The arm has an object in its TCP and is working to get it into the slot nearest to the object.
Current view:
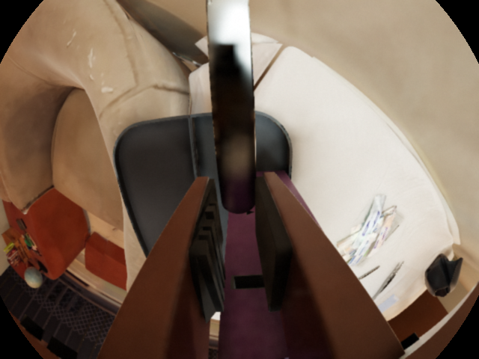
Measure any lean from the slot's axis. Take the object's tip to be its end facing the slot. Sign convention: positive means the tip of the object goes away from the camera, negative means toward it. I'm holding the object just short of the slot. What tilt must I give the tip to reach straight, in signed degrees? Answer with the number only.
-12.2
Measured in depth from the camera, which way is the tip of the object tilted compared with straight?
Away from the camera
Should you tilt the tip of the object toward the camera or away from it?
toward
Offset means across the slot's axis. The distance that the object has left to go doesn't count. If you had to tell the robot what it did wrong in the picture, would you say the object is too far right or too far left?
I'd say it's too far left.
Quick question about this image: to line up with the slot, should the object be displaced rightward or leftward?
It should be displaced rightward.
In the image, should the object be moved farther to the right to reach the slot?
Yes
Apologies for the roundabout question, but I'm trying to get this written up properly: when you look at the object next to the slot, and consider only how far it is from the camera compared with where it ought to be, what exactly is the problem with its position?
It's too far from the camera
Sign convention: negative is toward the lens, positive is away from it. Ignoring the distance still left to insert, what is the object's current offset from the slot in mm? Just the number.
15.0
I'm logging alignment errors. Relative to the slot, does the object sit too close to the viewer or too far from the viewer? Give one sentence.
It sits too far from the viewer.
